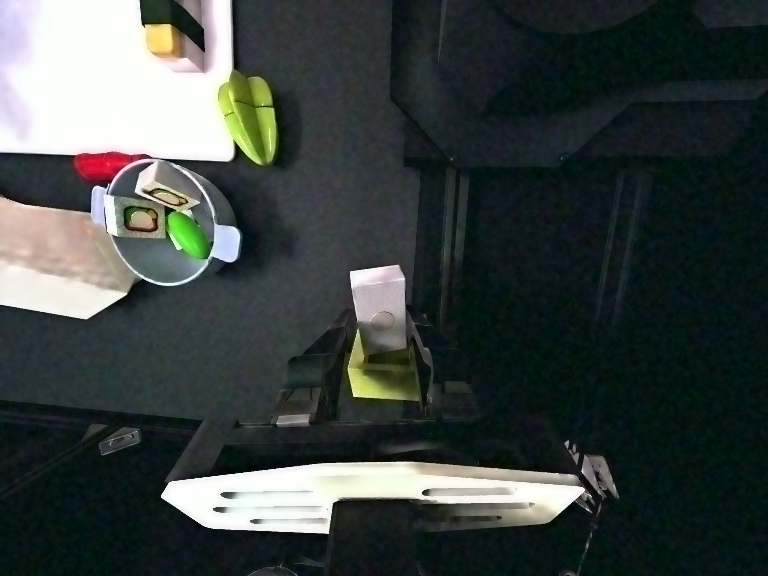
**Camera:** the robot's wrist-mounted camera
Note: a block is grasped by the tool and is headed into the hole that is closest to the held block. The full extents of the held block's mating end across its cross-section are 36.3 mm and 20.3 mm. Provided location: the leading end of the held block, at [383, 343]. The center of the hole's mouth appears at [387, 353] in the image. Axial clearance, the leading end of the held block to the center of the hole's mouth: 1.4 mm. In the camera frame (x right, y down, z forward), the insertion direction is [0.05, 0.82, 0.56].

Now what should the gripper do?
Twist the block 15 degrees clockwise, as seen from its rear end. Shift the block 2.7 mm to the right and 10.0 mm toward the viewer. Then push it straight in.

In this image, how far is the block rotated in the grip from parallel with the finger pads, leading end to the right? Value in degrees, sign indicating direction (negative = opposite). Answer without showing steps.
2

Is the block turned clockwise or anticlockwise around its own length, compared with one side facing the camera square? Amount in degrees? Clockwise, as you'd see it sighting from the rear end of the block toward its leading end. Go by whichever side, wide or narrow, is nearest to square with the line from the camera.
Anticlockwise, 5 degrees

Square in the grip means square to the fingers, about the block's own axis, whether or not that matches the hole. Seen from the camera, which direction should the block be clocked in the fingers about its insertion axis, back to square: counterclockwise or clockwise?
clockwise

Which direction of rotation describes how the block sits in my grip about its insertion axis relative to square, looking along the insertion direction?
Counterclockwise
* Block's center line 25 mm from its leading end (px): [381, 321]
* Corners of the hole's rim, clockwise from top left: [367, 342], [409, 344], [409, 365], [362, 363]
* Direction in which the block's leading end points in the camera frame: [0.07, 0.82, 0.57]
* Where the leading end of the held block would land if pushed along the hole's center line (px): [383, 344]
